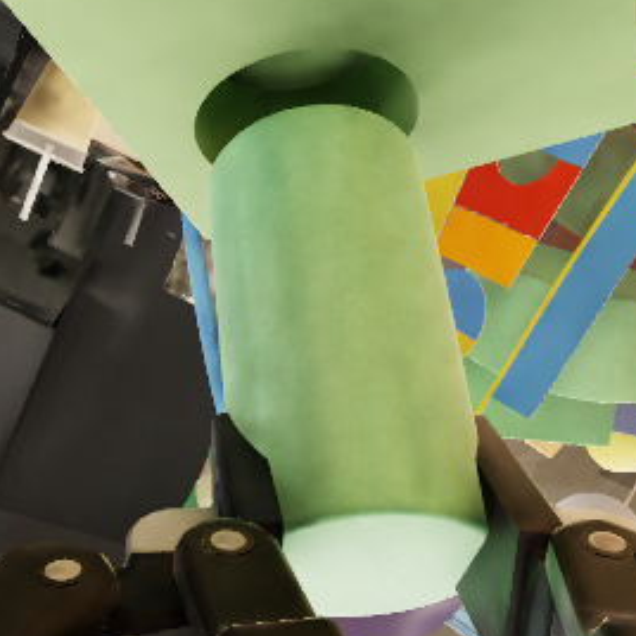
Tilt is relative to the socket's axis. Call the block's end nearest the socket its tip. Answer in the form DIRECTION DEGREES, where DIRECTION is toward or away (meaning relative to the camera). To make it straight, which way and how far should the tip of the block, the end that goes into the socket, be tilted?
toward 9
